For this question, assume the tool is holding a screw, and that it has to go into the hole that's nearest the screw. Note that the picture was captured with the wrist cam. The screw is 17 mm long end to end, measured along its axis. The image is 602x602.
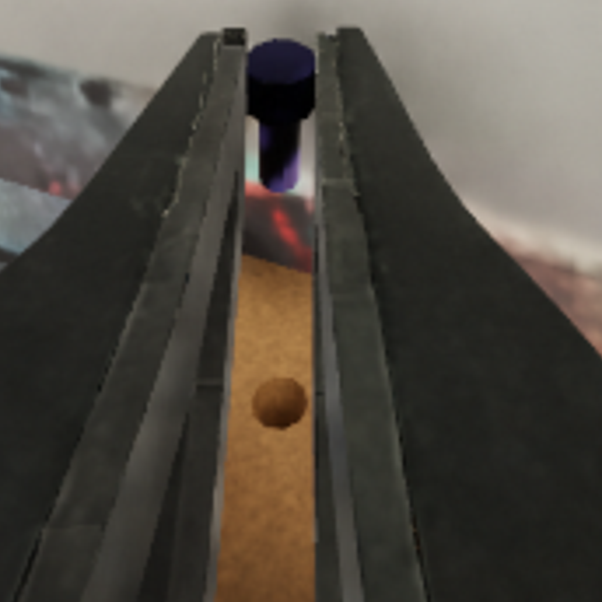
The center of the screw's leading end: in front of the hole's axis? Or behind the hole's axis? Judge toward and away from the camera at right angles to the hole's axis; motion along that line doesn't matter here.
behind

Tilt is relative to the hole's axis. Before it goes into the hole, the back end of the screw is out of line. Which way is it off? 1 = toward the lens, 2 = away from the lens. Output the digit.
1

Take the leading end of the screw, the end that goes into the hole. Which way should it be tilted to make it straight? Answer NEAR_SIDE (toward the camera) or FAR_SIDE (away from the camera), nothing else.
NEAR_SIDE
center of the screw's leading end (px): [279, 180]
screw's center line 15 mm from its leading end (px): [279, 74]
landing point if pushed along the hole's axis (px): [280, 374]
